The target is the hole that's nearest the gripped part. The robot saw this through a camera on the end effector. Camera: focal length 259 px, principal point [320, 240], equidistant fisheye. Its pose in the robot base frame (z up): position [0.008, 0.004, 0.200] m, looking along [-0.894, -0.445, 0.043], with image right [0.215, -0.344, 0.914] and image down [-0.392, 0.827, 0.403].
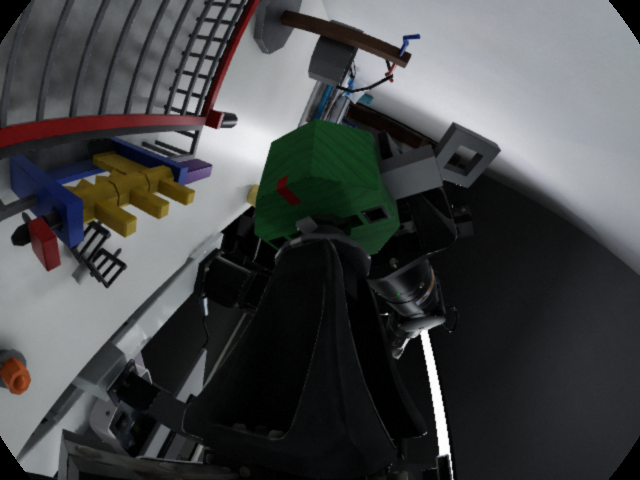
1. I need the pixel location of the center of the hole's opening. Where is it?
[324, 230]
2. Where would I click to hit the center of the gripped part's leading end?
[323, 240]
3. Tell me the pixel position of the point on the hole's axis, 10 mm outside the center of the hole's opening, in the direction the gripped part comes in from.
[323, 248]
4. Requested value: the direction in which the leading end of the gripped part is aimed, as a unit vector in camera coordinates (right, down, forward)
[0.04, -0.77, 0.63]
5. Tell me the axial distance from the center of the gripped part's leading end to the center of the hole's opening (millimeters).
5.3
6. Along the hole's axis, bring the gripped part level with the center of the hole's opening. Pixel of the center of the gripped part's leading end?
[324, 230]
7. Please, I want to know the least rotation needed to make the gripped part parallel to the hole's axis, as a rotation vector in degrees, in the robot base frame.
[1, -2, 7]
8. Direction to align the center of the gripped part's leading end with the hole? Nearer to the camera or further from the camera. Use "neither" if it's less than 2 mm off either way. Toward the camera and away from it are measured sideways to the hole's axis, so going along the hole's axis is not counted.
neither
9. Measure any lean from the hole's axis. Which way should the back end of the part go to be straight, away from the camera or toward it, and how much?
Away from the camera, 8 degrees.
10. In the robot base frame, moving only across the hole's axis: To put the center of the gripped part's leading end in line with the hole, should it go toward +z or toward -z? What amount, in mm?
0.1 mm +z
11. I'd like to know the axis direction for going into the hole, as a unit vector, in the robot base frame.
[-0.12, -0.95, -0.28]
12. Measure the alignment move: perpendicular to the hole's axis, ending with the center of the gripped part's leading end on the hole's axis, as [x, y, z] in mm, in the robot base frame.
[0.3, -0.1, 0.1]
